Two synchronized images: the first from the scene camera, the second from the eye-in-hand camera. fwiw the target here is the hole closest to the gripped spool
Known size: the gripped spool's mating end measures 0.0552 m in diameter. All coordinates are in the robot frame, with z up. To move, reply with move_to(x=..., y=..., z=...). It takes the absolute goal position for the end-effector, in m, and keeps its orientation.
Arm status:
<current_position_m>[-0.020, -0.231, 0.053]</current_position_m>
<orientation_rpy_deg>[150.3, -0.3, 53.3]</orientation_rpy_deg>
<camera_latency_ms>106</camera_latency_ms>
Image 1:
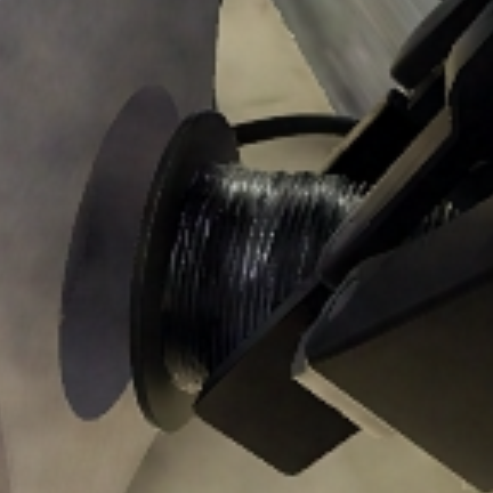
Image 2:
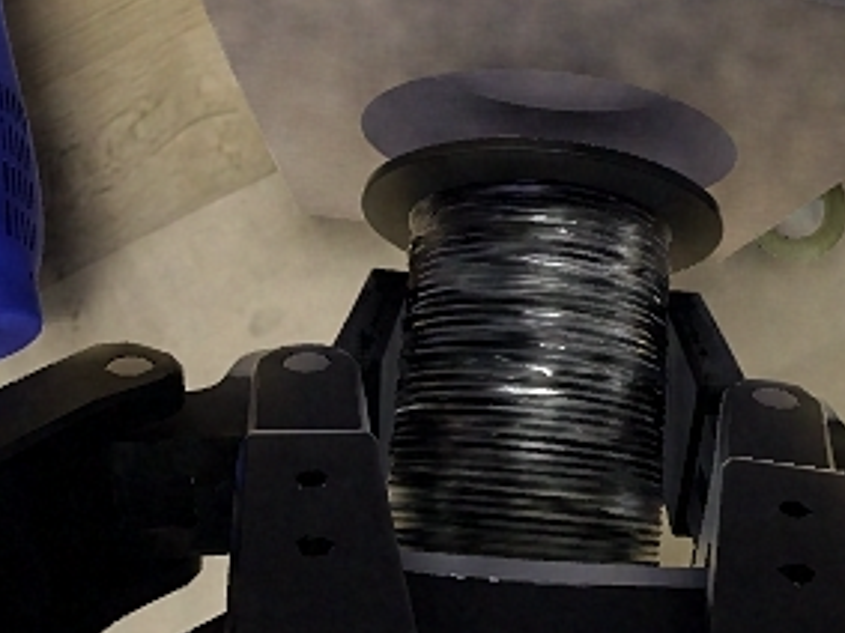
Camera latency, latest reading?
106 ms
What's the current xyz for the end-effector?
[-0.020, -0.231, 0.053]
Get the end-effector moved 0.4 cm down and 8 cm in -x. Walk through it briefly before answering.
Now at [-0.020, -0.231, 0.053]
Move by [-0.080, 0.000, -0.004]
x: -0.020 - 0.080 = -0.100
y: -0.231 + 0.000 = -0.231
z: 0.053 - 0.004 = 0.049
Final answer: move_to(x=-0.100, y=-0.231, z=0.049)
